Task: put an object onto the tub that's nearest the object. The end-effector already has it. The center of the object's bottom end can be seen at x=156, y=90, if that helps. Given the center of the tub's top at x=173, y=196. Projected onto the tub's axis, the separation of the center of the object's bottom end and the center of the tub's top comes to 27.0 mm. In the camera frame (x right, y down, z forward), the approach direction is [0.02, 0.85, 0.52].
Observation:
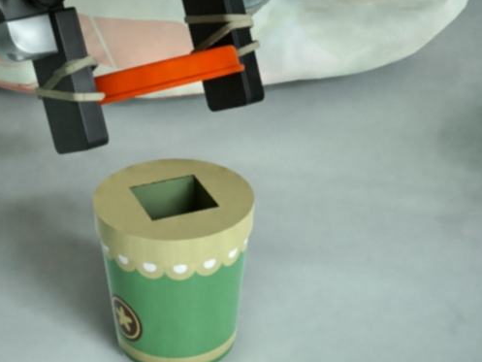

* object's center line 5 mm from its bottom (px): x=152, y=73
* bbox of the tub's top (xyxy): [93, 158, 253, 240]
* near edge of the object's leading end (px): x=146, y=94
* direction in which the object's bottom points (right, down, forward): [0.23, 0.96, 0.13]
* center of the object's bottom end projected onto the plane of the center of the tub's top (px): x=158, y=173
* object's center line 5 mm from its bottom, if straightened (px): x=155, y=74

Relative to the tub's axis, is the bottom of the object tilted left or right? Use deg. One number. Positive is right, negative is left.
12

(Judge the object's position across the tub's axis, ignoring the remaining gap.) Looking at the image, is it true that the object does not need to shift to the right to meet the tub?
No

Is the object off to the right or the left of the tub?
It's off to the left.

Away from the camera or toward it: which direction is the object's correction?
Toward the camera.

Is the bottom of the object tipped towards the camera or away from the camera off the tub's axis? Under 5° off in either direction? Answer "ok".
towards

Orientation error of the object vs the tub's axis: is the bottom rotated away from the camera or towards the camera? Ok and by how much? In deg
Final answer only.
24° towards
